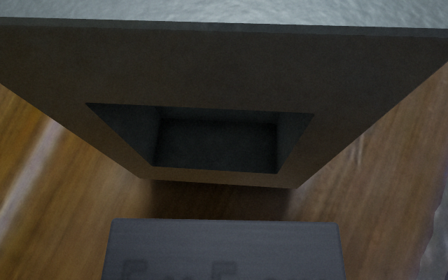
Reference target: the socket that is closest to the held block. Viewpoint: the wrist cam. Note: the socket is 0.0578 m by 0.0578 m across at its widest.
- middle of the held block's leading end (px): (225, 226)
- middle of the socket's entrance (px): (207, 148)
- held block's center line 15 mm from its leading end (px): (224, 277)
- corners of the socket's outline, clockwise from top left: (83, 102), (315, 113), (277, 174), (152, 166)
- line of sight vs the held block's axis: 87°
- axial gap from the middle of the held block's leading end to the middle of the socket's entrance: 25.2 mm
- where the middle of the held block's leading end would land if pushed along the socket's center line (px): (230, 154)
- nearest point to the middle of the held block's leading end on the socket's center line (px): (199, 223)
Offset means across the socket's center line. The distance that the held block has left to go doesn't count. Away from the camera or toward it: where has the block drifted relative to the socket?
Away from it
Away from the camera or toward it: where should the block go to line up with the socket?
Toward it
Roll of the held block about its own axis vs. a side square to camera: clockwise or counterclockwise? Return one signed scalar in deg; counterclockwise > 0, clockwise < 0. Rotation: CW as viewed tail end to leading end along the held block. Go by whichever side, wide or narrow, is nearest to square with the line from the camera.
+1
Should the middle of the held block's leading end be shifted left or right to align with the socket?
left
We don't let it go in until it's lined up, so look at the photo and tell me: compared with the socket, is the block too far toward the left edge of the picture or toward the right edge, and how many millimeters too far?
Toward the right edge, 8.4 mm
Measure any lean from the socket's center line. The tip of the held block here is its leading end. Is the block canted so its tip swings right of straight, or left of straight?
Left
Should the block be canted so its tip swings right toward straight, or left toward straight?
Right
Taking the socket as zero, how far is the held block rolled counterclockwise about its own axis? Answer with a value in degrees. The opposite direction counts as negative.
-1
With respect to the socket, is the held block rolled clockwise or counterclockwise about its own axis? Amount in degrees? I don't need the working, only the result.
clockwise, 1°
